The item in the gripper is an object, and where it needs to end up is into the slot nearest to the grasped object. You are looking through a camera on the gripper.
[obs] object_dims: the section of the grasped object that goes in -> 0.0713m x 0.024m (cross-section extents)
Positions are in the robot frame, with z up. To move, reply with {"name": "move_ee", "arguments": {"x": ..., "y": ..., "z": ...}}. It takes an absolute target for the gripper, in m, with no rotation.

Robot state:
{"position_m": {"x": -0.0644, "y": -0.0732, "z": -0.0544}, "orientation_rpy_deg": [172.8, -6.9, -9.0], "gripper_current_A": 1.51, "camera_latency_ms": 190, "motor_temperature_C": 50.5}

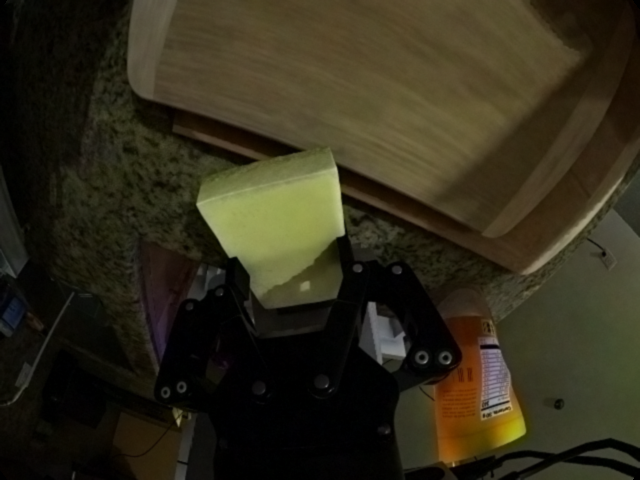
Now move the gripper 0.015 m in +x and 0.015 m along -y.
{"name": "move_ee", "arguments": {"x": -0.0494, "y": -0.0882, "z": -0.0544}}
